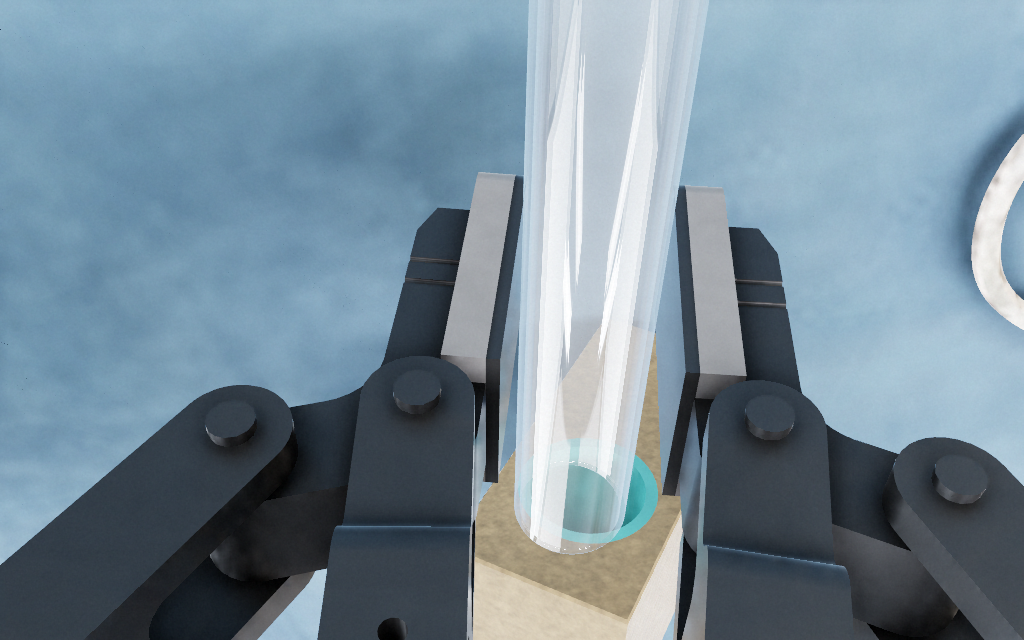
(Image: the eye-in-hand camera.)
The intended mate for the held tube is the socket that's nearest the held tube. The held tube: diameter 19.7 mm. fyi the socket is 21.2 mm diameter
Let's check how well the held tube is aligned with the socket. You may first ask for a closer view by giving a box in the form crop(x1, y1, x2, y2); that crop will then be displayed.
crop(250, 90, 800, 640)
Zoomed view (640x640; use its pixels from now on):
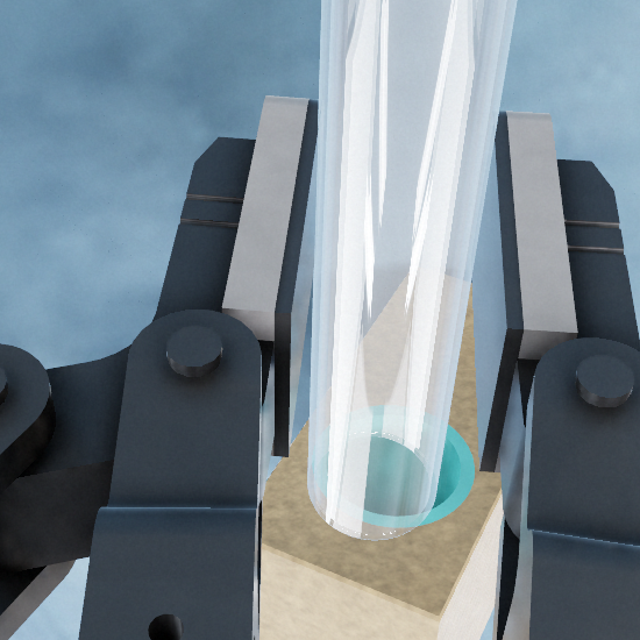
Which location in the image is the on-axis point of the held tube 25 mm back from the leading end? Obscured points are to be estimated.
(381, 383)
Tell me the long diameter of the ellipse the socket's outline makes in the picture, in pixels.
135
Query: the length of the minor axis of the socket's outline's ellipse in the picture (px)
100
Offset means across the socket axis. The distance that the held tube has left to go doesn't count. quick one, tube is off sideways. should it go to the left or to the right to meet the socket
to the right
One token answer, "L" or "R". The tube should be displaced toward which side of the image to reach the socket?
R
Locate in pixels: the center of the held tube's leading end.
(371, 484)
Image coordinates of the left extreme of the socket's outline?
(326, 456)
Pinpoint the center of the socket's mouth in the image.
(393, 463)
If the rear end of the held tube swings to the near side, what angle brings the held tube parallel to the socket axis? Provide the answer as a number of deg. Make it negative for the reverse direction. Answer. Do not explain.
-7.3
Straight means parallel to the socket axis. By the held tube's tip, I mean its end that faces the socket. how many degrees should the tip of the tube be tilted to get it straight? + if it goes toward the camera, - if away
+7.3°
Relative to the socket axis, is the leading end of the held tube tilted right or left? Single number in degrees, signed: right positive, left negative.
-0.5
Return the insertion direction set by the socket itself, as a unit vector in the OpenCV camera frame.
[-0.02, 0.78, 0.63]
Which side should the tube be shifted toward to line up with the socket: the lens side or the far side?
the far side
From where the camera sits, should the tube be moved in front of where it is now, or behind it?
behind
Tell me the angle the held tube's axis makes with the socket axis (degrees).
7.4
